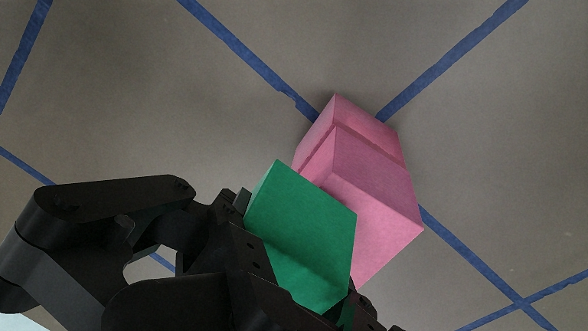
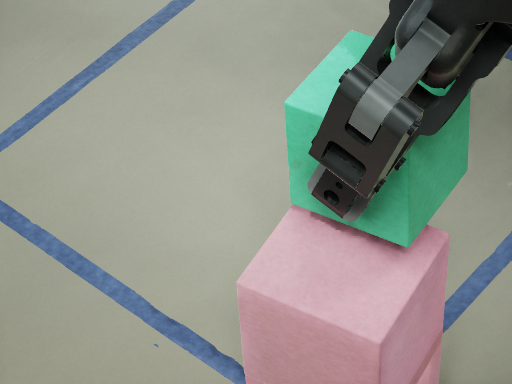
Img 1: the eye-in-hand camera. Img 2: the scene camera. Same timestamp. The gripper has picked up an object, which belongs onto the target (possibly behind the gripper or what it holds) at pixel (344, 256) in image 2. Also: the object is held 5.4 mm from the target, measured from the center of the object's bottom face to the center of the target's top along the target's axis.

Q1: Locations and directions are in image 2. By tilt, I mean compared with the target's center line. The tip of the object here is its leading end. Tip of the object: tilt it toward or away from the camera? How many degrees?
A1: Away, 5.0°
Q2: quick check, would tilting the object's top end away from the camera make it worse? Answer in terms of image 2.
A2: yes
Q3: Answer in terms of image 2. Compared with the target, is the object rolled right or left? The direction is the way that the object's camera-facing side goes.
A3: left
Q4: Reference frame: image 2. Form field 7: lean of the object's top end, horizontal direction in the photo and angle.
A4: Left, 1.5°
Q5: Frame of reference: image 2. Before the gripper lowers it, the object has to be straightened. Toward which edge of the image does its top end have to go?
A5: Right
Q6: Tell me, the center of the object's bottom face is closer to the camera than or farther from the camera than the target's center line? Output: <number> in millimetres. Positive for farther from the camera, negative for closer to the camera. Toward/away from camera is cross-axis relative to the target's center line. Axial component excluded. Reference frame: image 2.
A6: +29.7
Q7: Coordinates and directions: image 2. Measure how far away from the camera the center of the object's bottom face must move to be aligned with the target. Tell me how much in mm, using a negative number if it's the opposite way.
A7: -29.7
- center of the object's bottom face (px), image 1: [290, 216]
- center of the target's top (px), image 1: [345, 238]
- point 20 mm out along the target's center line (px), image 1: [344, 265]
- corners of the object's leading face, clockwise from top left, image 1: [277, 157], [358, 214], [301, 266], [229, 219]
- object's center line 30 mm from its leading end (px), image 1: [274, 258]
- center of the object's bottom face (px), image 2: [379, 187]
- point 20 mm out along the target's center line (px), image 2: [344, 221]
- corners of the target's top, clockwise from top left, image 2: [310, 177], [451, 232], [381, 344], [234, 281]
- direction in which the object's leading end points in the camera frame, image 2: [0.06, 0.73, 0.68]
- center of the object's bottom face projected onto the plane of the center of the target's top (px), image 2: [379, 196]
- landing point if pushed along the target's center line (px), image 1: [291, 210]
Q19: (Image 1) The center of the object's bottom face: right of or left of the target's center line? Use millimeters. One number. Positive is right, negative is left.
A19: -29.5
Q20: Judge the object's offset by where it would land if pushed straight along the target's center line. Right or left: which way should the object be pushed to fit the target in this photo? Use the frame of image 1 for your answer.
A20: It should be pushed to the right.
